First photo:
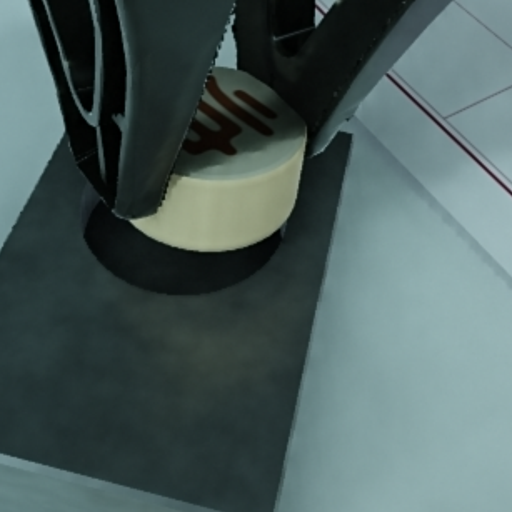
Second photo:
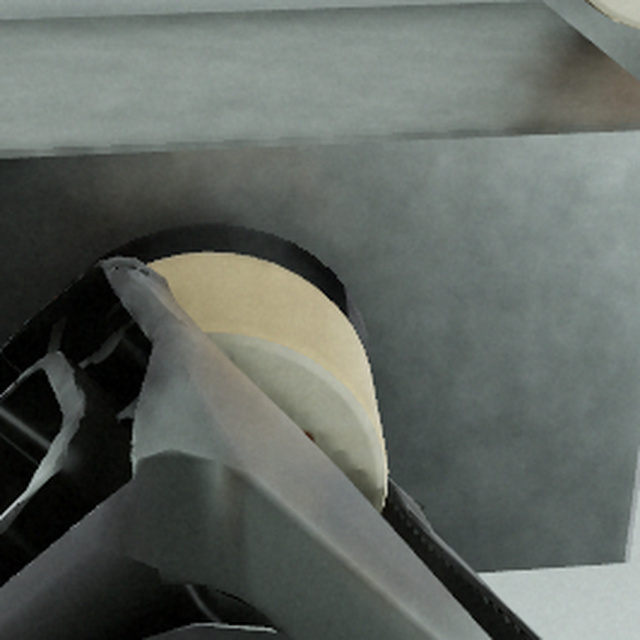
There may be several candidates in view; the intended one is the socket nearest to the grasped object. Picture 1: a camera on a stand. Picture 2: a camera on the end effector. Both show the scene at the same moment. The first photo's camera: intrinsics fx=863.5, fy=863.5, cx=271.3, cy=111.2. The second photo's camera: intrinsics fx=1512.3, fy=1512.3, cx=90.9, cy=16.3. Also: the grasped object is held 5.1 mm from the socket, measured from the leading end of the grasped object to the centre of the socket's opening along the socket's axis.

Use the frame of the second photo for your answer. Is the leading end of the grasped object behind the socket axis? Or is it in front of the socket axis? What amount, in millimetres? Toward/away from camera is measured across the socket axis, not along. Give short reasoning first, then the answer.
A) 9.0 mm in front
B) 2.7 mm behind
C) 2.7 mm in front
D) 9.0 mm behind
The second photo: leading end at [212, 385], socket at [198, 382]
The first photo: leading end at [205, 189], socket at [184, 206]
Let g be the gap along the axis, d the offset away from the second photo's camera, and s the offset to the right in the second photo
s ≈ 1.0 mm
In the second photo it looks 0.5 mm out along the axis: 0.55 g + 0.83 d - 0.01 s = 0.5
In the first photo it looks 2.7 mm across the axis (right is positive): -1.0 d = 2.7
Solving: g = 5.0 mm, d = -2.7 mm
Final answer: C
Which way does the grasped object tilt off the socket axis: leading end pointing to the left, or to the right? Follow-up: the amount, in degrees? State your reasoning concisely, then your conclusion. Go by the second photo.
Leading end at [212, 385]
10 mm back along its center line: [213, 462]
If it were straight, that would be at [235, 461]
The difference has a component of 21.6 px to the left
At about 13.69 px/mm, that's 21.6 / 13.69 = 1.6 mm
Its rear end leans asin(1.6 / 10) = 9° that way, so its leading end points to the right
Final answer: 9 degrees right
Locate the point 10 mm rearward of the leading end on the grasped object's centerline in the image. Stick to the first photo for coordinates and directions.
[210, 131]
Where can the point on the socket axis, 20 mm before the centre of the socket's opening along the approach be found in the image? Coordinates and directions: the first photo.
[187, 107]
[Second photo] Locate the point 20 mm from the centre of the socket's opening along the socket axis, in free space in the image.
[243, 537]
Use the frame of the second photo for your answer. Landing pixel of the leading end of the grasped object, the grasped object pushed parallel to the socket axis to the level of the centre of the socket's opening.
[202, 351]
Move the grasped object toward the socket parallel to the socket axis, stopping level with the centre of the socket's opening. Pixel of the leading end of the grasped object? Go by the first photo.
[204, 212]
